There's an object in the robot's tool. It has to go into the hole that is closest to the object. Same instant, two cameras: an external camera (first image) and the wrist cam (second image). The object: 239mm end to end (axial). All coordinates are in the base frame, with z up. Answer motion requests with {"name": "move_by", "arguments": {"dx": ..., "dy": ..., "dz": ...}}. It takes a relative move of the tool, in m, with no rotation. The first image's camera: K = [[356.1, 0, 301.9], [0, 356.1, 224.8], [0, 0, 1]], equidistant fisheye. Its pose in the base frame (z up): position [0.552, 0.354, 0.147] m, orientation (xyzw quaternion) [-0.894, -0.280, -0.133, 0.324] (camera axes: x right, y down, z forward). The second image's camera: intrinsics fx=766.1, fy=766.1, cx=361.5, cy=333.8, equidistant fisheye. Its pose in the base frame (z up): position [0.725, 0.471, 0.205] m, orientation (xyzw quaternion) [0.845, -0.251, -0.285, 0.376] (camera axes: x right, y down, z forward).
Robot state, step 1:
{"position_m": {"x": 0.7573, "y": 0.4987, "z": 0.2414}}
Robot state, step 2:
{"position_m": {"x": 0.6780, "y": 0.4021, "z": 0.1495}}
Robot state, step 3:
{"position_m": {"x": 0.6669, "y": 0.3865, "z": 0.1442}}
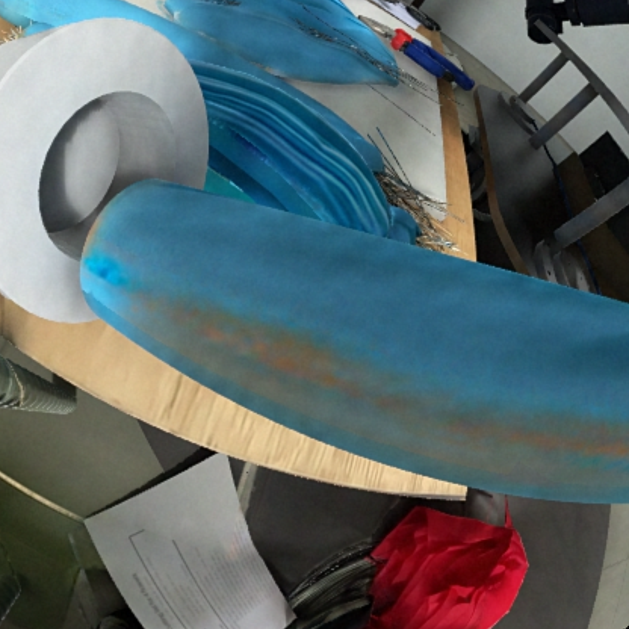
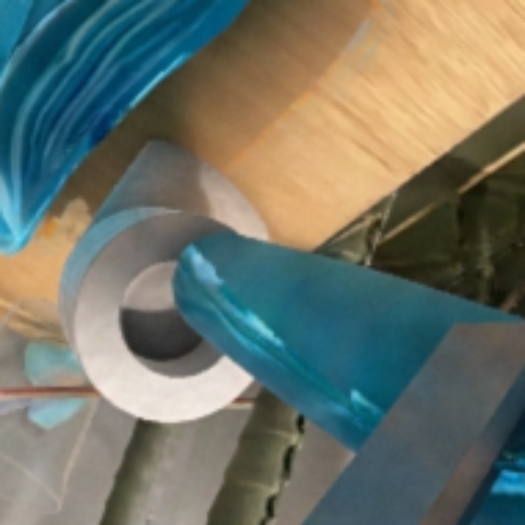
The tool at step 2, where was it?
{"x": 0.6780, "y": 0.4021, "z": 0.1495}
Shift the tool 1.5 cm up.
{"name": "move_by", "arguments": {"dx": 0.0000, "dy": 0.0000, "dz": 0.0150}}
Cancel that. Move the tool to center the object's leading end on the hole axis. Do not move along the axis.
{"name": "move_by", "arguments": {"dx": -0.0089, "dy": 0.0044, "dz": 0.0160}}
